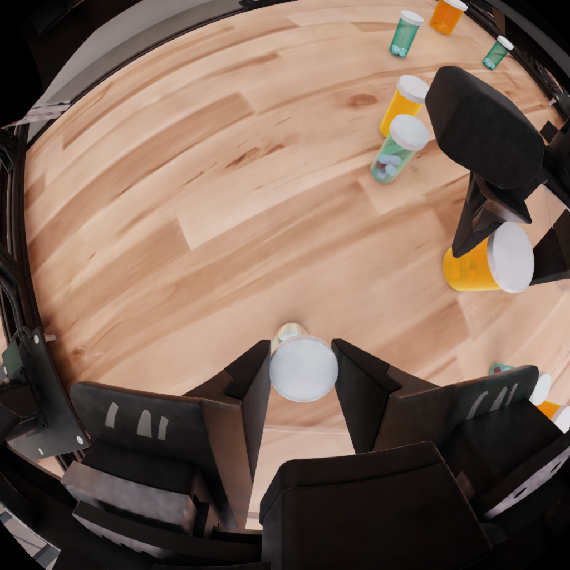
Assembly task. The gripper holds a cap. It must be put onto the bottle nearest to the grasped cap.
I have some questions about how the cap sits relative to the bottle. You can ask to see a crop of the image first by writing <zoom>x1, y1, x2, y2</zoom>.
<zoom>240, 300, 360, 420</zoom>
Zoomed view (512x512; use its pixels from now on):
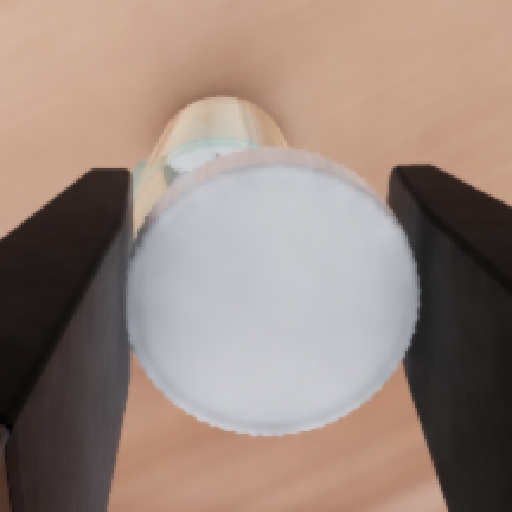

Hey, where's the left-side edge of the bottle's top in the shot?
(121, 235)

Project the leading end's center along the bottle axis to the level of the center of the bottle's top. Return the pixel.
(260, 230)

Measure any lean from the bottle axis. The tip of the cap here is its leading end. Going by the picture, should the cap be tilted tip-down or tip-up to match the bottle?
tip-down

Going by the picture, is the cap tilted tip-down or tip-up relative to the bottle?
tip-up

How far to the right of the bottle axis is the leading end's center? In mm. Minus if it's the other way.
4.5

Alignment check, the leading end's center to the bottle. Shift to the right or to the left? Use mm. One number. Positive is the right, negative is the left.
-4.5

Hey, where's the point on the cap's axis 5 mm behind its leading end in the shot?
(272, 300)

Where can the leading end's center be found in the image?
(269, 282)

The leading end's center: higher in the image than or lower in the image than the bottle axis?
Higher
